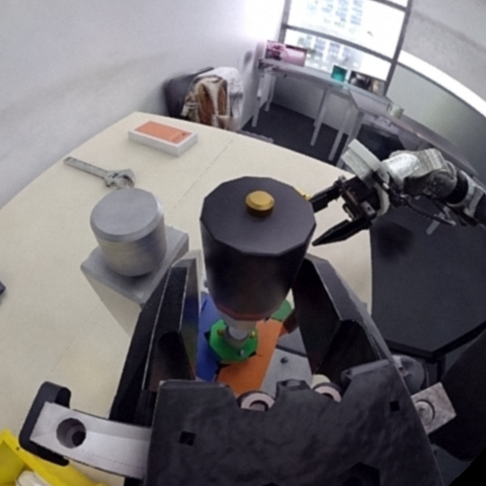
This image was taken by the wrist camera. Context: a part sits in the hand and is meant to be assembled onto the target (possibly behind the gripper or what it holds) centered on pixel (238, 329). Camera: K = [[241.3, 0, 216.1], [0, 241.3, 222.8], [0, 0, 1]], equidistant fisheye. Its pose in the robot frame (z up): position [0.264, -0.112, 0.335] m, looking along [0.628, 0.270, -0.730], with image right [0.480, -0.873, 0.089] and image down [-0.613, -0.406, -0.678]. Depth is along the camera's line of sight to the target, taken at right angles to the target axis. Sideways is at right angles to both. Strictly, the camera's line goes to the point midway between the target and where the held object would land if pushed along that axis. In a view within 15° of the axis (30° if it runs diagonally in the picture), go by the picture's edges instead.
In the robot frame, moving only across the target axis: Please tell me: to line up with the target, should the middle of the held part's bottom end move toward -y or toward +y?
-y
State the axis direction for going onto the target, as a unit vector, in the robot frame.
[0.00, 0.00, -1.00]
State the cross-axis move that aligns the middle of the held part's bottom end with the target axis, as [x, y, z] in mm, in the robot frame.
[-6.0, -3.5, 0.0]
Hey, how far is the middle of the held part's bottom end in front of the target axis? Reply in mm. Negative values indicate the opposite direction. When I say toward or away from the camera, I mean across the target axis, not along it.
-6.1
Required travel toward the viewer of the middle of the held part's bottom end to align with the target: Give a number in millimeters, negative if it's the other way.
6.1
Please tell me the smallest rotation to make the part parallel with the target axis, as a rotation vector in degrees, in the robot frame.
[7, 2, 0]
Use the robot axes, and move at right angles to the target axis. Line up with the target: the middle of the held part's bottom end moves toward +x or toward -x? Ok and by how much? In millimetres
-x, 6.0 mm
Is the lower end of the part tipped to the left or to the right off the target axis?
Right
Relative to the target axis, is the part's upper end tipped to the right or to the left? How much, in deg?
Left, 7°
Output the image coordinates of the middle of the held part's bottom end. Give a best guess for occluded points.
(245, 302)
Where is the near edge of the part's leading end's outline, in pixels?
(232, 327)
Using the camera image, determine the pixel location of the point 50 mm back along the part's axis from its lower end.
(255, 235)
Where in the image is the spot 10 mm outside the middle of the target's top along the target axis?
(241, 324)
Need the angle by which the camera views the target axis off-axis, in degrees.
20°
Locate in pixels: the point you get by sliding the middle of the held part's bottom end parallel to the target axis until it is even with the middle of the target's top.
(237, 318)
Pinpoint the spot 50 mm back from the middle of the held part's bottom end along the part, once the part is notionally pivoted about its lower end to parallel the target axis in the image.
(273, 238)
